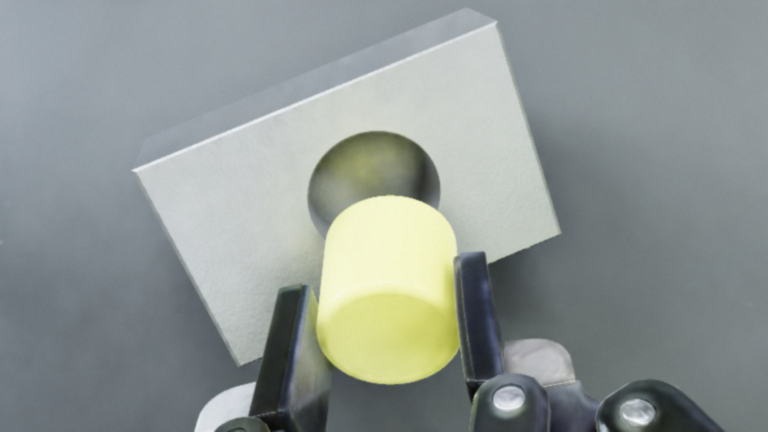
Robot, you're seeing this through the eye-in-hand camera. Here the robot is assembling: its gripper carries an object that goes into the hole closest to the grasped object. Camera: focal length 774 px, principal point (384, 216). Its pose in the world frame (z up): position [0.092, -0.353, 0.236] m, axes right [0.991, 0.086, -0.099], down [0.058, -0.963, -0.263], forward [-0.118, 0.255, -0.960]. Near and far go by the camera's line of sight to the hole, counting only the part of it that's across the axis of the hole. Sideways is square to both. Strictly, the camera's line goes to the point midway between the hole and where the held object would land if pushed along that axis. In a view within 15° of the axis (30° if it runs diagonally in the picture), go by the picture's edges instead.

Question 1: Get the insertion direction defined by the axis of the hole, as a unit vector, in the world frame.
[-0.29, 0.57, -0.77]
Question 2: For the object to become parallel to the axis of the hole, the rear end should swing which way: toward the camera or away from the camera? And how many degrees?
toward, 11°
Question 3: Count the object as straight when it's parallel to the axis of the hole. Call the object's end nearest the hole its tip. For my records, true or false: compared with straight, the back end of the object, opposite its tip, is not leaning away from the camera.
False
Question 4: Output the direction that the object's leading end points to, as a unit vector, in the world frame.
[-0.11, 0.79, -0.61]
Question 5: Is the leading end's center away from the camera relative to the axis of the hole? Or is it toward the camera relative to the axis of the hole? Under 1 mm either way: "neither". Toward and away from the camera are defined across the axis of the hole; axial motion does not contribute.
away
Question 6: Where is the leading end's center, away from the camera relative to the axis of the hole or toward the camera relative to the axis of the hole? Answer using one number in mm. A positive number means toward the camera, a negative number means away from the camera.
-10.5
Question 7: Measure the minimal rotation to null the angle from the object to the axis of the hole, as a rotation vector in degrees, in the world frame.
[-15, 5, 9]
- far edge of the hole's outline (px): (398, 251)
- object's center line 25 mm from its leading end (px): (389, 324)
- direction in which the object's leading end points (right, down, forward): [0.02, -0.61, 0.80]
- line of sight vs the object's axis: 40°
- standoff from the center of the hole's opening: 8.0 mm
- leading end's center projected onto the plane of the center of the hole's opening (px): (385, 235)
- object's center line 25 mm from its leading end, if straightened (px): (411, 296)
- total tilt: 19°
